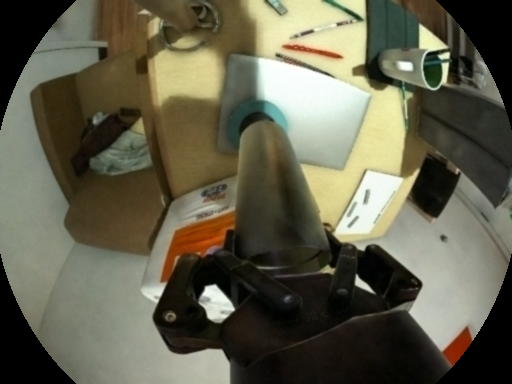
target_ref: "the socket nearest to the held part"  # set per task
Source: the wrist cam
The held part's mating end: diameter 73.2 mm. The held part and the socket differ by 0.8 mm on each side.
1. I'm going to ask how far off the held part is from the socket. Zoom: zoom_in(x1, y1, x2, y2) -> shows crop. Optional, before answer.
zoom_in(170, 60, 470, 360)
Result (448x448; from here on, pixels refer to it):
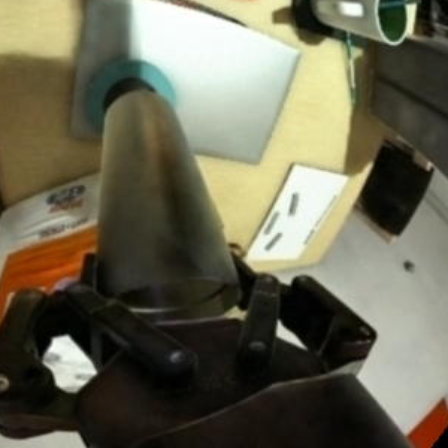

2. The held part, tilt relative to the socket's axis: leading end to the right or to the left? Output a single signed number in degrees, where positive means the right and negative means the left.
3

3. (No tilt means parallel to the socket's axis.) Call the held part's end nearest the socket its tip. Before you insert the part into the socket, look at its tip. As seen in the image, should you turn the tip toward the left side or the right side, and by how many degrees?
The left side, 3 degrees

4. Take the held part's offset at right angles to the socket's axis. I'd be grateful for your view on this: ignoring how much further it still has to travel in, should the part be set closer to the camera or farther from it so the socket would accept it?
farther

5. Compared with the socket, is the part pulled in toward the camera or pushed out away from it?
Pulled in

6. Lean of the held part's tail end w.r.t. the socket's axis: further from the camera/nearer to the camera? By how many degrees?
Further, 9°

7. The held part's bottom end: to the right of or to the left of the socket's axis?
Right

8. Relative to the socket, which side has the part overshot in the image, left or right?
Right
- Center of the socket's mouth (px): [132, 105]
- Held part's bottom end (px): [140, 122]
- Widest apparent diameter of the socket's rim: 53 px
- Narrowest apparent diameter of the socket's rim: 49 px
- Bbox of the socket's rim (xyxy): [105, 80, 158, 129]
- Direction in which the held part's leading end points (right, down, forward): [-0.05, -0.72, 0.69]
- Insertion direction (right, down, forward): [-0.06, -0.60, 0.80]
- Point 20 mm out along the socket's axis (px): [133, 110]

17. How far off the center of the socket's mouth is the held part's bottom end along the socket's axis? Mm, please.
Hard to tell at this size: about 102 to 141 mm. A closer look would settle it.
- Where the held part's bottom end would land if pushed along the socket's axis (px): [132, 93]
